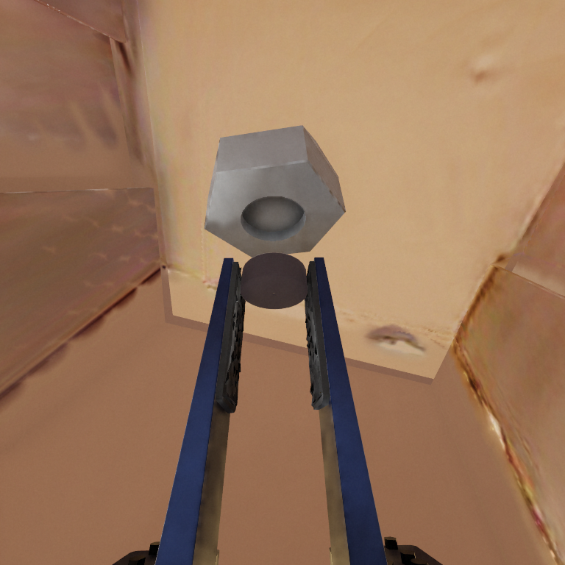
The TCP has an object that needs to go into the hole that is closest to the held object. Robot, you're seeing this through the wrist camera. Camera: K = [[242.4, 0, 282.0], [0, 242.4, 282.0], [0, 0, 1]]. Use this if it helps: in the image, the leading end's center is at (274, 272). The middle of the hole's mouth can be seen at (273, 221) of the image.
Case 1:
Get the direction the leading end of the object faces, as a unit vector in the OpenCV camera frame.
[-0.01, -0.83, 0.56]
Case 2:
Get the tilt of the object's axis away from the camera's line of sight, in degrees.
54 degrees
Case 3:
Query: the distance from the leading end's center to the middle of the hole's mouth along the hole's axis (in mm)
30 mm
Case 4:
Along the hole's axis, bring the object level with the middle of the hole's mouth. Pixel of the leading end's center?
(272, 220)
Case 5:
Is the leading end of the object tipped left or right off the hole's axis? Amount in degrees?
Right, 3 degrees
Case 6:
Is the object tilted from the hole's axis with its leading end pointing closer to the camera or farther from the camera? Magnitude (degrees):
Farther, 7 degrees
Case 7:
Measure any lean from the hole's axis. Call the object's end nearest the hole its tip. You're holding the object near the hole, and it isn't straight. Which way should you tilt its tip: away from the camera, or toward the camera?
toward
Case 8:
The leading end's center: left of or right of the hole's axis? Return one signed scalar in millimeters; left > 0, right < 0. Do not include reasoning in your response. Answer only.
1
